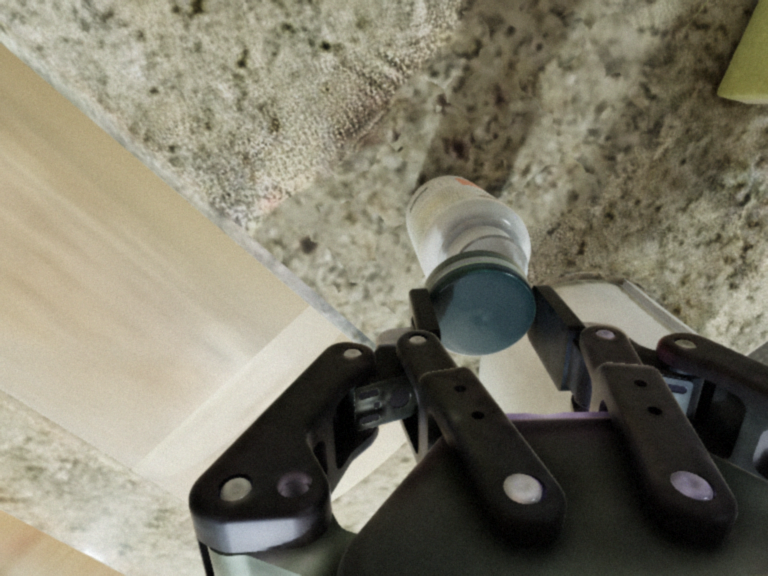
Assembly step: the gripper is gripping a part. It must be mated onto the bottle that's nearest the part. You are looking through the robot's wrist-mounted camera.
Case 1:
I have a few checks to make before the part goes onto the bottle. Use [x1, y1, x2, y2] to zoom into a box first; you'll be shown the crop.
[370, 220, 600, 450]
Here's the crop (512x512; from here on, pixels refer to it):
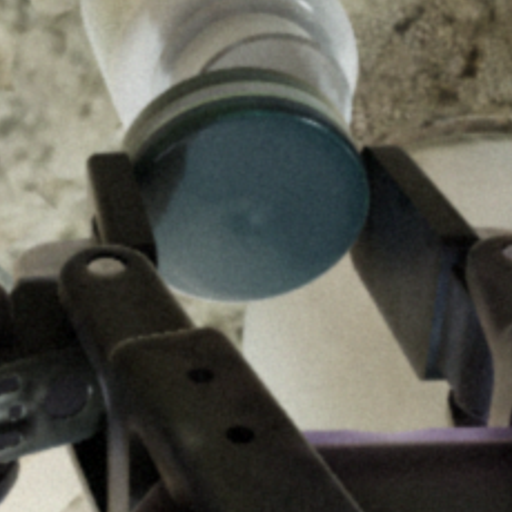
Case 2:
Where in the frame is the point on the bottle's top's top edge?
(274, 31)
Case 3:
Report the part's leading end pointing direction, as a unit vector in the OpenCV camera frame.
[0.02, -0.55, 0.83]
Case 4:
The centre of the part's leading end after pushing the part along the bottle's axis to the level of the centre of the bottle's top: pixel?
(214, 137)
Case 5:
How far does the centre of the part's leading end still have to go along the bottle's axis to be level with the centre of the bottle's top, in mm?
15 mm
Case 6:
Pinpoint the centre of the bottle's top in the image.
(267, 115)
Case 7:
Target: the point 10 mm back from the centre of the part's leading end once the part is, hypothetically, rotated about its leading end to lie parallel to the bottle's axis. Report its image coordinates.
(247, 191)
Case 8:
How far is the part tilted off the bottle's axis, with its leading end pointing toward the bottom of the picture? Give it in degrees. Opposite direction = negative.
-12.0
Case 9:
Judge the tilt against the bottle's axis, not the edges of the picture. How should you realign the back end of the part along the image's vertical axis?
Tilt it up
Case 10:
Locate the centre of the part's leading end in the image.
(232, 167)
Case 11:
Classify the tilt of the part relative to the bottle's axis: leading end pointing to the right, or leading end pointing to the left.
Right
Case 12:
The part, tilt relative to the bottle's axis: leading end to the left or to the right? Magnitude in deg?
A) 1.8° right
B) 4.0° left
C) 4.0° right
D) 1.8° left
C
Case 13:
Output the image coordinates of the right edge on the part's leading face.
(350, 170)
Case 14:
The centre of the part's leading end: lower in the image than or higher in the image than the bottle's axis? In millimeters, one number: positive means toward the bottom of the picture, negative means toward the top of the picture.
4
